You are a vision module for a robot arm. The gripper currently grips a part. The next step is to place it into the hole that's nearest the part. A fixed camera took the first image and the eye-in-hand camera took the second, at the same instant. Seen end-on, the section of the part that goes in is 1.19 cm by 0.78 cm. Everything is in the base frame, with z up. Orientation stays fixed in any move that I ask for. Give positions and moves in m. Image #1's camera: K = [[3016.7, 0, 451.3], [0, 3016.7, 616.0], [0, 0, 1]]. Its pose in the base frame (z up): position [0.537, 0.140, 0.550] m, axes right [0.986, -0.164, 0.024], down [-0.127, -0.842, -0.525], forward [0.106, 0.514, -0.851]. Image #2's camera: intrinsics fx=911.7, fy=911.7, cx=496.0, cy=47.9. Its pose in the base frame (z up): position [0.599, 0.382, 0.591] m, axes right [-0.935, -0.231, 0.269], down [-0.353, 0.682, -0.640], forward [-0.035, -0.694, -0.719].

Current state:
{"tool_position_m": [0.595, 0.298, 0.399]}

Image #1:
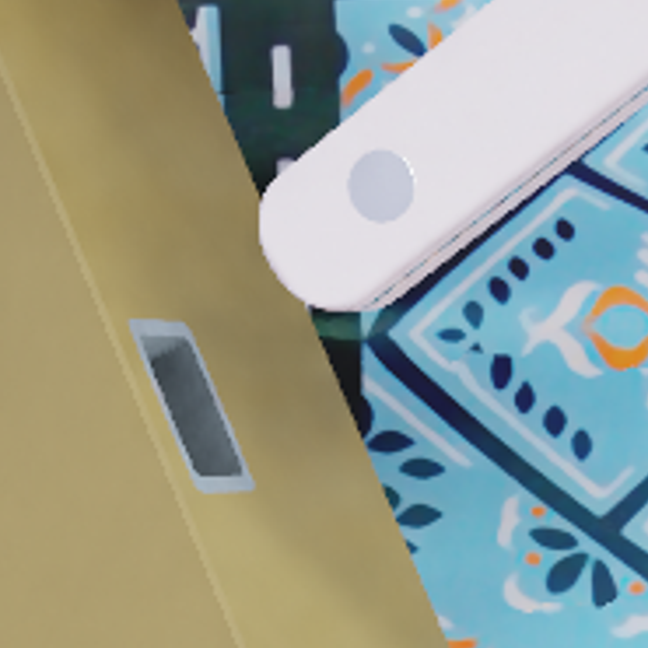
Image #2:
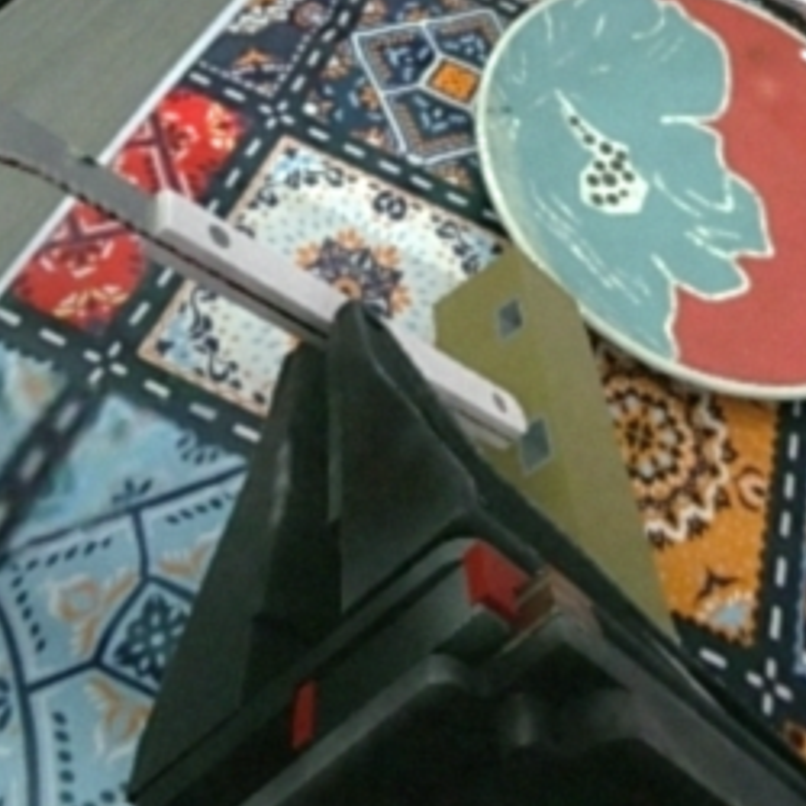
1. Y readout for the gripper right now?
0.298

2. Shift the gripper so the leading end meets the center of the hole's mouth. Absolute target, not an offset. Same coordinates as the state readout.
[0.586, 0.295, 0.387]

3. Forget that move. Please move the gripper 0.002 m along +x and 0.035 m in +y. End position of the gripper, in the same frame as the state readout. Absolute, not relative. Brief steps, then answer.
Now at [0.595, 0.298, 0.399]
Move by [0.002, 0.035, 0.000]
x: 0.595 + 0.002 = 0.597
y: 0.298 + 0.035 = 0.333
z: 0.399 + 0.000 = 0.399
Answer: [0.597, 0.333, 0.399]
